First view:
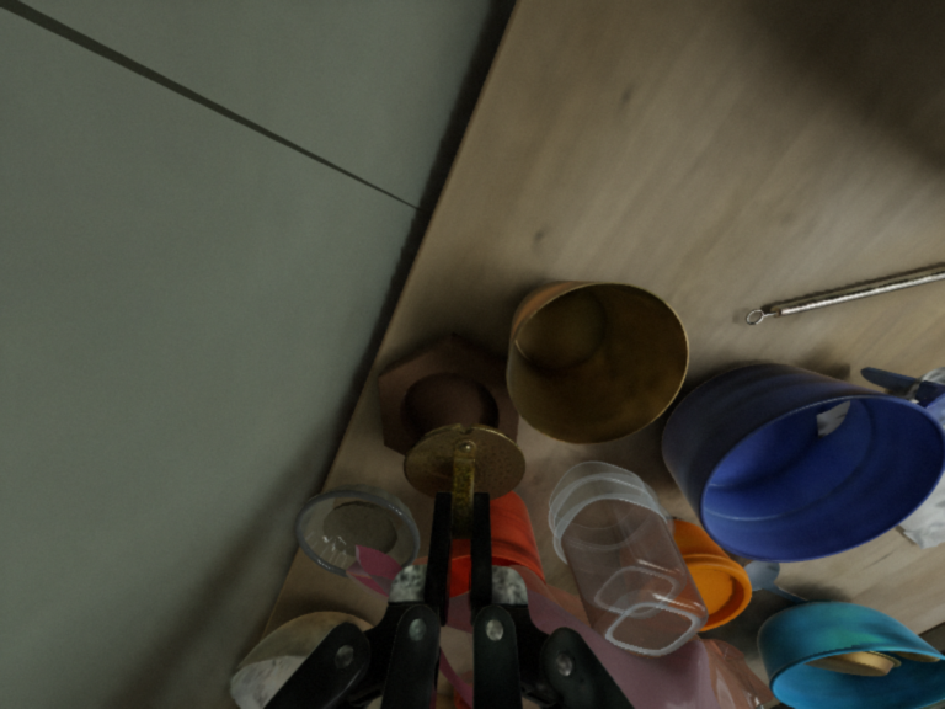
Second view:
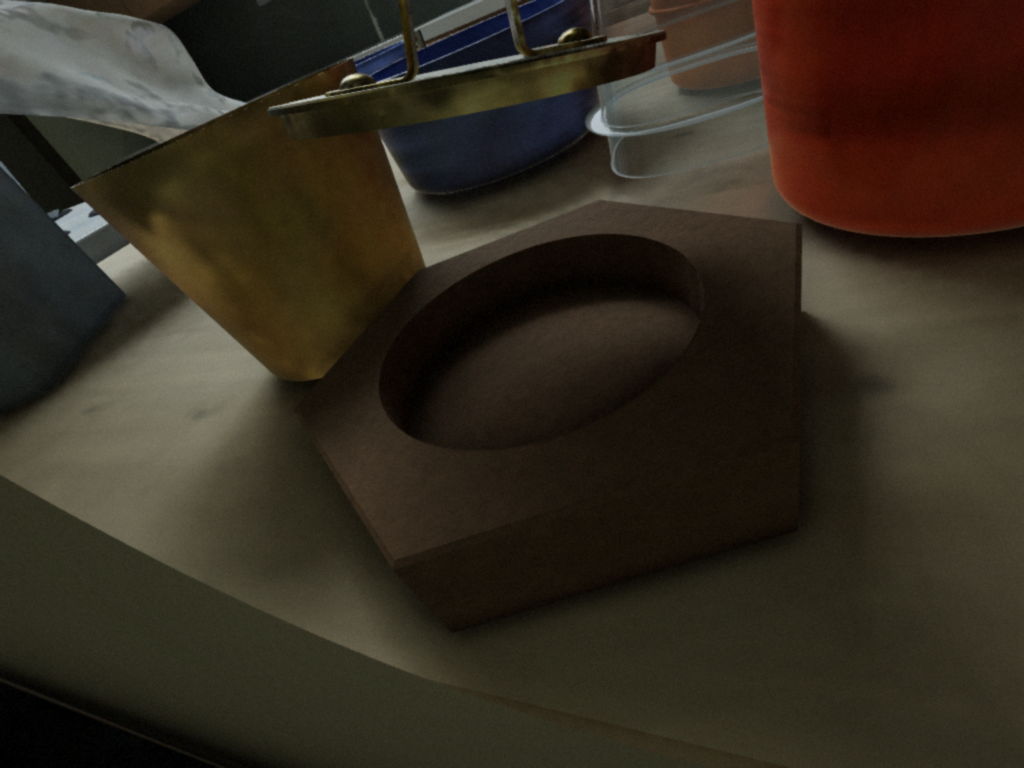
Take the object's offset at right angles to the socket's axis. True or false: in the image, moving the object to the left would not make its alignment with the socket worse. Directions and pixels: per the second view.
True
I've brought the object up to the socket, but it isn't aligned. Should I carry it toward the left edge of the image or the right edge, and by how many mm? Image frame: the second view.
The left edge, 3.7 mm
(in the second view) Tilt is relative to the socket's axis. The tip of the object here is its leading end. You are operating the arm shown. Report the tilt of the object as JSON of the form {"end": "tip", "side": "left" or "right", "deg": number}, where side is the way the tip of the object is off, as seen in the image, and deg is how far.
{"end": "tip", "side": "left", "deg": 11}
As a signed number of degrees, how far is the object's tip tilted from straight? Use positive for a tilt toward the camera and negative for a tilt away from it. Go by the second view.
+5°
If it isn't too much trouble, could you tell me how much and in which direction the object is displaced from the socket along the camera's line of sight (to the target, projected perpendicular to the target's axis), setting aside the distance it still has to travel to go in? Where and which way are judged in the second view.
11.7 mm away from the camera
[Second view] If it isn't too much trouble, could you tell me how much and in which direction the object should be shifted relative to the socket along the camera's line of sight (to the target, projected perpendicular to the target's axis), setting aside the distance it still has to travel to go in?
11.7 mm toward the camera
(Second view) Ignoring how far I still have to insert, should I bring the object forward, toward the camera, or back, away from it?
I should bring it forward.
